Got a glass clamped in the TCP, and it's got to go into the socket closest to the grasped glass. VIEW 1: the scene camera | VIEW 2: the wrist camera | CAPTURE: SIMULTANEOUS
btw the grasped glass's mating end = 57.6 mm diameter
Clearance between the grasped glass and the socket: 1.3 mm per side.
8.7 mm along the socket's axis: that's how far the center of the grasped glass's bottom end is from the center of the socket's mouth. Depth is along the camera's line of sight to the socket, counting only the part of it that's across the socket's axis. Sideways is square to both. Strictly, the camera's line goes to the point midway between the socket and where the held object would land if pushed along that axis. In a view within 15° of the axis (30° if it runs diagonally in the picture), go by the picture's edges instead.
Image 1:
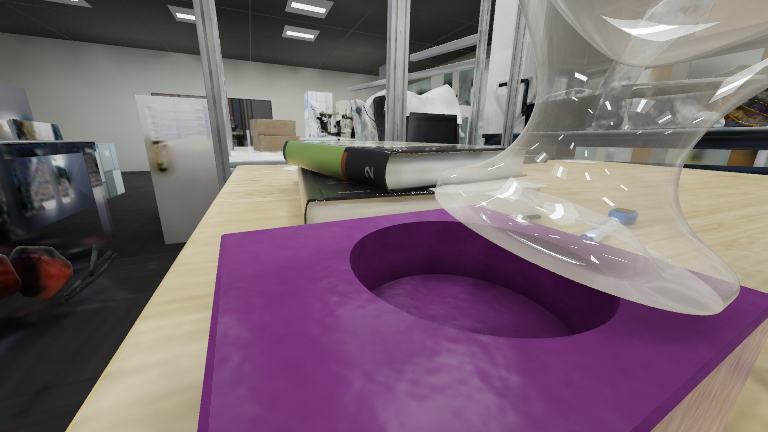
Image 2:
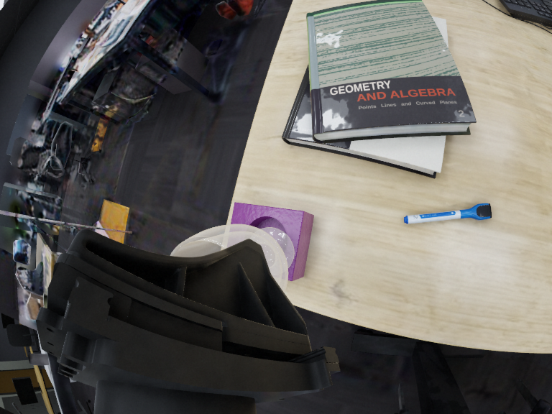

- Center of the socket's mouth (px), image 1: (468, 255)
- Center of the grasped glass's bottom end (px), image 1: (551, 228)
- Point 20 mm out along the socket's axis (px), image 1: (477, 177)
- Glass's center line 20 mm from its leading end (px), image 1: (594, 144)
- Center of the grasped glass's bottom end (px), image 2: (270, 251)
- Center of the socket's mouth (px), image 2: (264, 240)
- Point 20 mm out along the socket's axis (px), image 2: (256, 239)
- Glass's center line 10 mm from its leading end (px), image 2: (268, 253)
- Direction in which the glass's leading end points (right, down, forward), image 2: [0.30, -0.05, 0.95]
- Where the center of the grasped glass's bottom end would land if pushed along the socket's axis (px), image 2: (274, 251)
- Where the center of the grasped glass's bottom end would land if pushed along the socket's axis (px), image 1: (544, 262)
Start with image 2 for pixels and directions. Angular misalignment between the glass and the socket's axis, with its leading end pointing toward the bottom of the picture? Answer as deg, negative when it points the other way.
-12
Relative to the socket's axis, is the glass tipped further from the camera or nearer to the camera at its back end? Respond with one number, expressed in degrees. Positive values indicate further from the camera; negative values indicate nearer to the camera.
-7
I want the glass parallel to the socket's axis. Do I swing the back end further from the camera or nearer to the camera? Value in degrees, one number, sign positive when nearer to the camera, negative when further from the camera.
-7
